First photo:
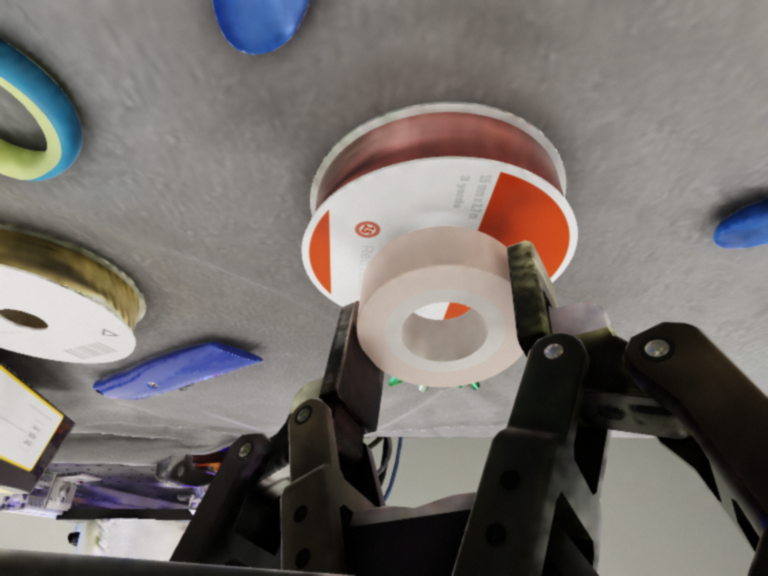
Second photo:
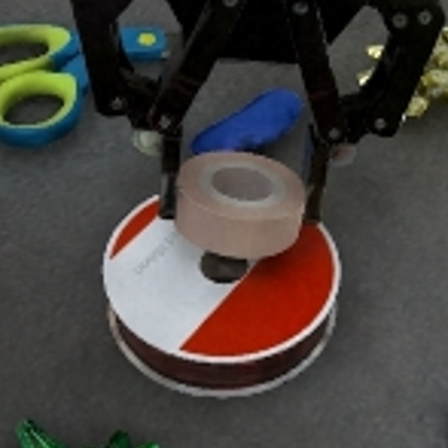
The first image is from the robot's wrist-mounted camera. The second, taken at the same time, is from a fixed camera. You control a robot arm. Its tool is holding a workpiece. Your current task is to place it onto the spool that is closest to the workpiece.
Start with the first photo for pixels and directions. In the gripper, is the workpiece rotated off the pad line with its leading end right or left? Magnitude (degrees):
Left, 3°

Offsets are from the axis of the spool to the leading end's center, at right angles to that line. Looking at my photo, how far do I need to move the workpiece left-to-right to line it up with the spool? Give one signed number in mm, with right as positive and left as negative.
-0.9 mm

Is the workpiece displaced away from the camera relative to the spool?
No

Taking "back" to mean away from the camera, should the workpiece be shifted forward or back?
back

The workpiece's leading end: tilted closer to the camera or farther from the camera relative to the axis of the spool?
Farther

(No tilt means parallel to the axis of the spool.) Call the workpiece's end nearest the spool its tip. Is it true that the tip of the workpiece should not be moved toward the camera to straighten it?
No
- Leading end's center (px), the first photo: [440, 291]
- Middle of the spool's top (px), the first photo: [436, 262]
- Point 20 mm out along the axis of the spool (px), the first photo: [439, 309]
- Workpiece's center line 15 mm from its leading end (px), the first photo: [443, 323]
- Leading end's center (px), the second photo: [235, 222]
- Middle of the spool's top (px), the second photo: [224, 264]
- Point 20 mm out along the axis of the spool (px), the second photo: [225, 233]
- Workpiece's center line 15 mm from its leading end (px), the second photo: [241, 192]
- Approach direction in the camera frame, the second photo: [-0.15, 0.69, 0.71]
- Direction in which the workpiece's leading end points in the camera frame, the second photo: [-0.23, 0.85, 0.47]
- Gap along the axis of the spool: 18.2 mm
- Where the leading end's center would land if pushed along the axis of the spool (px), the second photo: [234, 250]
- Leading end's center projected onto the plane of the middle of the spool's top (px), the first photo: [437, 248]

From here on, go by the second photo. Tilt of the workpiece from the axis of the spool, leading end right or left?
Left

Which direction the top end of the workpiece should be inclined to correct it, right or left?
It should be inclined to the left.
